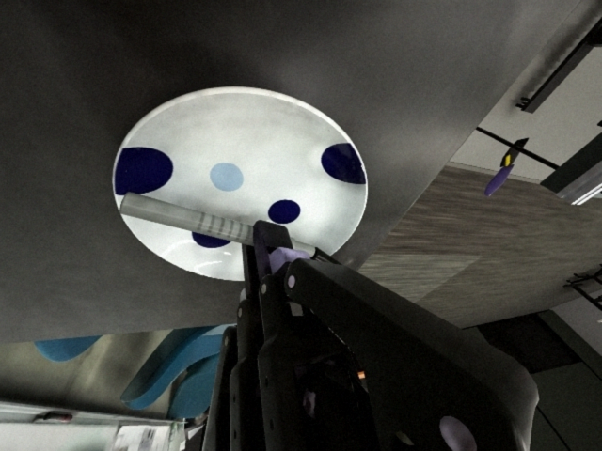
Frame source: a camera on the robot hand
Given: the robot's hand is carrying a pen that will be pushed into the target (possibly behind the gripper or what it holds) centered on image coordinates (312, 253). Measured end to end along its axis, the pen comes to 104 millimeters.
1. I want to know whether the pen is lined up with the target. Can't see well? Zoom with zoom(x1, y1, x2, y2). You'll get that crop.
zoom(260, 200, 360, 300)
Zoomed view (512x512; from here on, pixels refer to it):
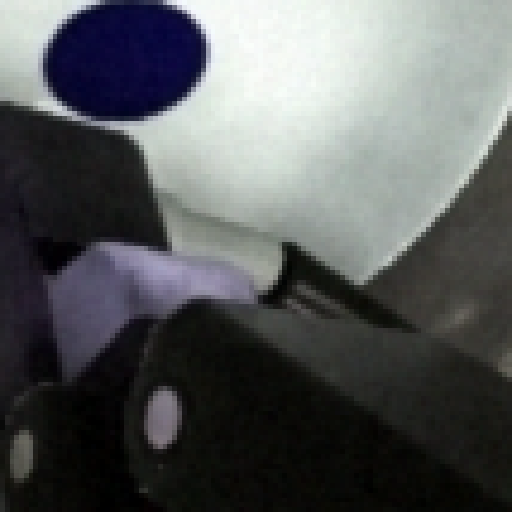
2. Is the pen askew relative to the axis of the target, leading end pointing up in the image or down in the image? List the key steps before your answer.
Leading end at (262, 262)
10 mm back along its center line: (206, 247)
If it were straight, that would be at (212, 228)
The difference has a component of 19.3 px down in the image
At about 7.43 px/mm, that's 19.3 / 7.43 = 2.6 mm
Its tail end leans asin(2.6 / 10) = 15° that way, so its leading end points up in the image
Final answer: up
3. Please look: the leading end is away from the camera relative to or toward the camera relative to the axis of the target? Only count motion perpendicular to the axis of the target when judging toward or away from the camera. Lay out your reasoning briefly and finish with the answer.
Leading end at (262, 262), target at (270, 276)
Gap along the axis ≈ 6.7 mm
Pushed straight in, it lands at (294, 283)
Its miss has a component of 23.7 px toward the camera
Scale that way ≈ 4.11 px/mm
Offset = 23.7 / 4.11 = 5.8 mm
Final answer: toward
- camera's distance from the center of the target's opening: 14.8 cm
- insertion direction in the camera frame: [0.71, 0.52, 0.47]
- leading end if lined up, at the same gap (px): (239, 255)
